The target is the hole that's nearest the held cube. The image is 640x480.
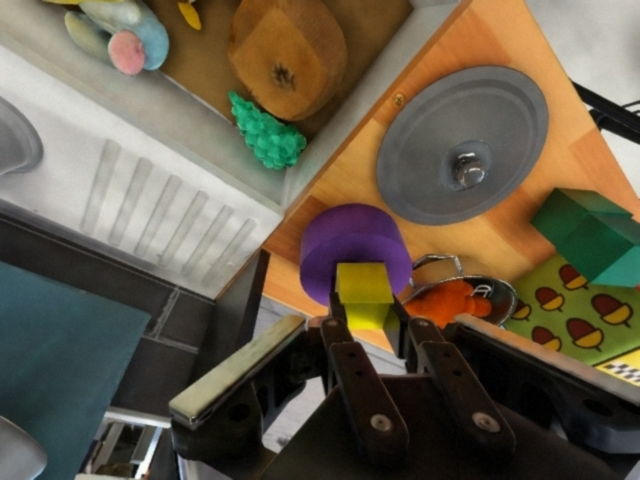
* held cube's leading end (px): (358, 277)
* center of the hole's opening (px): (355, 277)
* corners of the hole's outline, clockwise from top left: (332, 259), (383, 260), (375, 293), (330, 293)
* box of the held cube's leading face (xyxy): [334, 262, 384, 290]
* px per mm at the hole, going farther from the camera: 1.0
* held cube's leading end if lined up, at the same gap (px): (356, 284)
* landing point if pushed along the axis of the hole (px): (357, 271)

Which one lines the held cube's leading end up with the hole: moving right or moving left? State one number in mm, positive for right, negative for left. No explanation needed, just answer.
-1.8

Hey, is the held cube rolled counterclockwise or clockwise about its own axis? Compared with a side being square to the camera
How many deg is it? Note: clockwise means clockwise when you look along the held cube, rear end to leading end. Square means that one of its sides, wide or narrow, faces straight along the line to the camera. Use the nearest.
12° clockwise

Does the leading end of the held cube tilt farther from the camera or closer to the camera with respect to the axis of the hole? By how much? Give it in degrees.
5° closer

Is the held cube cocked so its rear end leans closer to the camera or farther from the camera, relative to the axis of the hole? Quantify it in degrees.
5° farther

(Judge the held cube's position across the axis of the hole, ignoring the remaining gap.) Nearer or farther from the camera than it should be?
nearer

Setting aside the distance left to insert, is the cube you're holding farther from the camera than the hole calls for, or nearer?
Nearer
